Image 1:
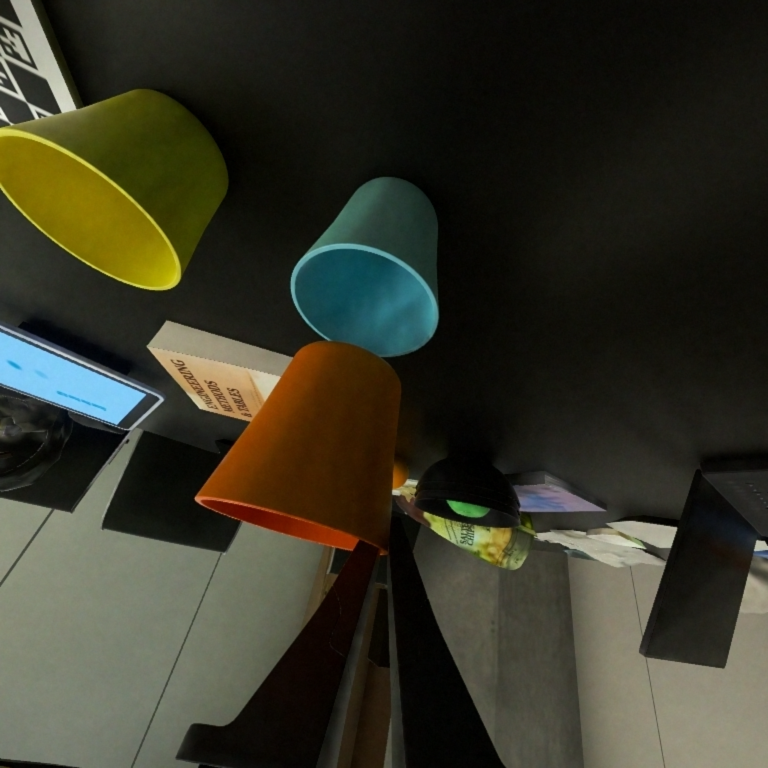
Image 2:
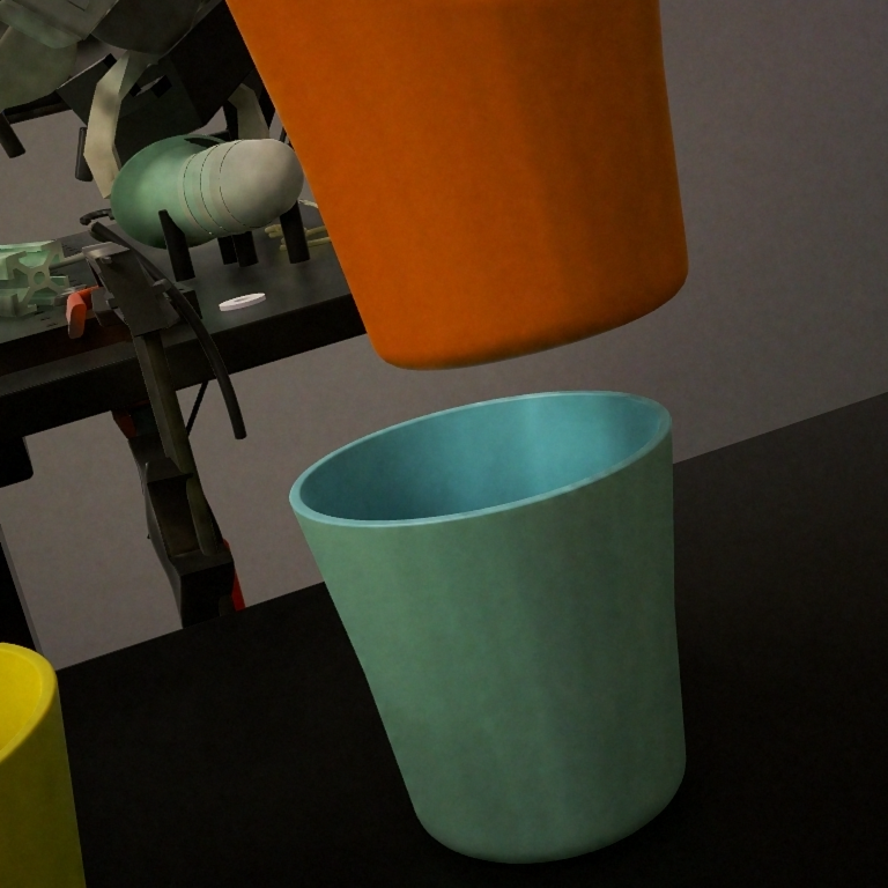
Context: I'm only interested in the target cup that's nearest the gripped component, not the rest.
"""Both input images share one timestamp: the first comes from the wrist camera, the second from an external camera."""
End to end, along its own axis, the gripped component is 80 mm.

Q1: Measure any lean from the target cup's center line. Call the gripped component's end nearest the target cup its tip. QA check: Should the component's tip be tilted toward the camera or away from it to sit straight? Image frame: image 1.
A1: The tip should be tilted 3° toward the camera.
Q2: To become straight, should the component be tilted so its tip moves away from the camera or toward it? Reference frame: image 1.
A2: It should be tilted so its tip moves toward the camera.
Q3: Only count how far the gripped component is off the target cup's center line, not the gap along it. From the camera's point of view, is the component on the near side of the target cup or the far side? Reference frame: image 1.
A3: The far side.
